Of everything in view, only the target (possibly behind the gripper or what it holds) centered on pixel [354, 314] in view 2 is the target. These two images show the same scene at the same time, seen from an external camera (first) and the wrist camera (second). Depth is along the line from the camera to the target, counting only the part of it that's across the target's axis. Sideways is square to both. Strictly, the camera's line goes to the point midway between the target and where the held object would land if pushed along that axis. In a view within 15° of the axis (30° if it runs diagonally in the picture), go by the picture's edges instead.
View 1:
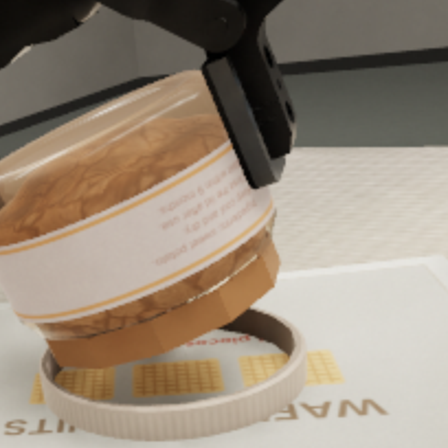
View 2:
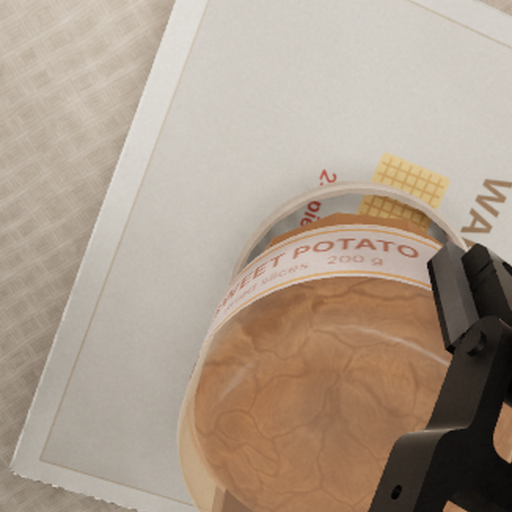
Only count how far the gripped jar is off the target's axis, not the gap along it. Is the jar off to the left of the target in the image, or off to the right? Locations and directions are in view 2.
It's off to the left.
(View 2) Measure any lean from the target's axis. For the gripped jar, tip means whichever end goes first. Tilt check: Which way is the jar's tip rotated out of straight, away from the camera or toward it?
The tip is rotated 10° toward the camera.
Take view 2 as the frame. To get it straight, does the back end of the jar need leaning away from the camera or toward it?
Toward the camera
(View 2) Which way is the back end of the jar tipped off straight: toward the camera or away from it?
The back end is tipped away from the camera.
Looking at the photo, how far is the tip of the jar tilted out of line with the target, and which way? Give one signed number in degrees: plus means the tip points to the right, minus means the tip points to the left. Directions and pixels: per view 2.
12°
